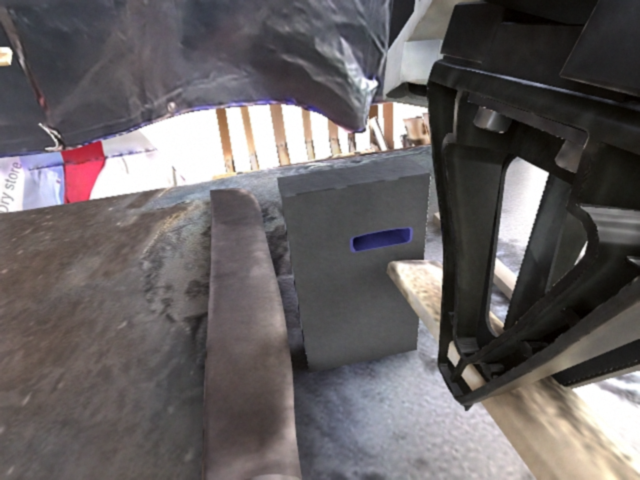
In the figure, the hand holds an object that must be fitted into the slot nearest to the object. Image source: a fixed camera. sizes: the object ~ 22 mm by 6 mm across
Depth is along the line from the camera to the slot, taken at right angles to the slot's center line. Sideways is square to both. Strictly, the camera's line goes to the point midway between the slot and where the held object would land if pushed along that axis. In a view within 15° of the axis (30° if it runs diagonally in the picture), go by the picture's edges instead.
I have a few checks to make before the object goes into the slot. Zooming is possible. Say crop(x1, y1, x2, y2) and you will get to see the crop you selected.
crop(290, 130, 640, 480)
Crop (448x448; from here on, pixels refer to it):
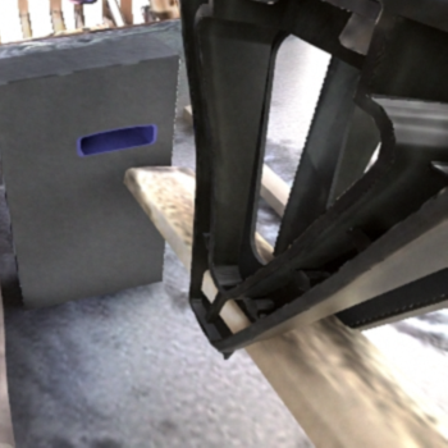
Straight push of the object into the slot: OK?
No. Tilt the object's back end 3° to the left and 2° further from the camera, pivoting on its leading end. Twist it 12° anticlockwise, as seen from its back end. Shift the object 3.5 mm to the left and 16.2 mm nearer to the camera. Then guide it straight in.
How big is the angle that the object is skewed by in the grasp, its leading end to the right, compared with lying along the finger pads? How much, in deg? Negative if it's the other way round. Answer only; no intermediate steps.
0
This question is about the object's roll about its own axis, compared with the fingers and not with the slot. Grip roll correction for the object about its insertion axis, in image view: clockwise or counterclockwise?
clockwise
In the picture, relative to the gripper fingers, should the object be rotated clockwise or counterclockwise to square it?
It should be rotated clockwise.
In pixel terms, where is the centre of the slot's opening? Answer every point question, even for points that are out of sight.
(117, 139)
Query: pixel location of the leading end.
(157, 174)
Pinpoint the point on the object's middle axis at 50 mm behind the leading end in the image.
(263, 295)
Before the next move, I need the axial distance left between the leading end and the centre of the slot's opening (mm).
4.9 mm
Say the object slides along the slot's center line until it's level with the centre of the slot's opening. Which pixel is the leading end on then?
(151, 166)
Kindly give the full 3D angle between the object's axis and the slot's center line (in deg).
4°
